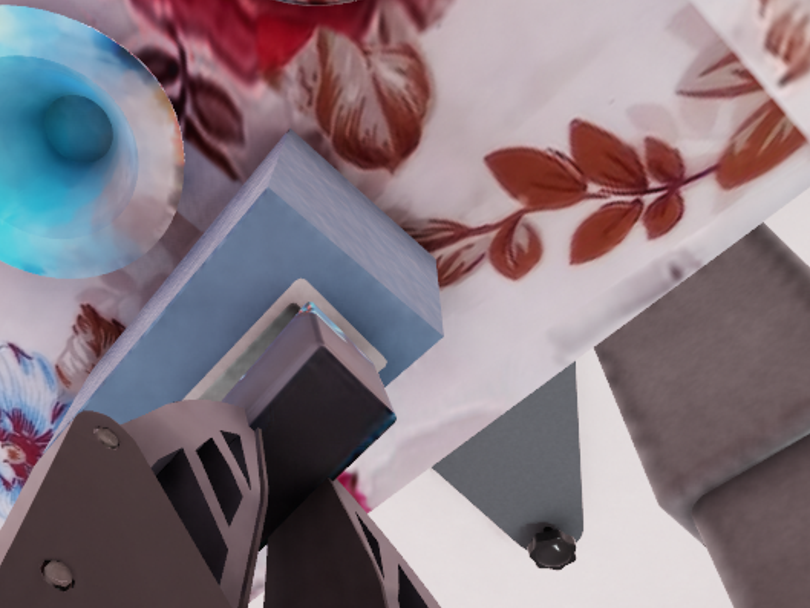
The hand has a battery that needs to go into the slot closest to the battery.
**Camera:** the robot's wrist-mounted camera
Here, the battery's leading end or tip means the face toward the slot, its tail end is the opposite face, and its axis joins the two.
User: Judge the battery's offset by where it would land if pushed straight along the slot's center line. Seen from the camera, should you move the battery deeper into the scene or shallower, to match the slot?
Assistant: Deeper
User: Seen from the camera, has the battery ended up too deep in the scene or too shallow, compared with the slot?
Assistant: Too shallow
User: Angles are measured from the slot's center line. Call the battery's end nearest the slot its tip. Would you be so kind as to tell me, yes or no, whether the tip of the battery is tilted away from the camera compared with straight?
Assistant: Yes
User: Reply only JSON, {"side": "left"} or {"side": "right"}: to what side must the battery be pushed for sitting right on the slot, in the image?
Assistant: {"side": "left"}
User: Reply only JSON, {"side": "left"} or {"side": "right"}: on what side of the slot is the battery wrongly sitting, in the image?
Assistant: {"side": "right"}
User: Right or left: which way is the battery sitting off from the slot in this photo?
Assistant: right
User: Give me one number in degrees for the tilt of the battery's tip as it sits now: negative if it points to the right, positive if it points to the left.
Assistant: +7°
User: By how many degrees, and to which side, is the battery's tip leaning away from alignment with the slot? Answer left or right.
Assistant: 7 degrees, left
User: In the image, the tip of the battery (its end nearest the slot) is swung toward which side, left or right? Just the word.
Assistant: left
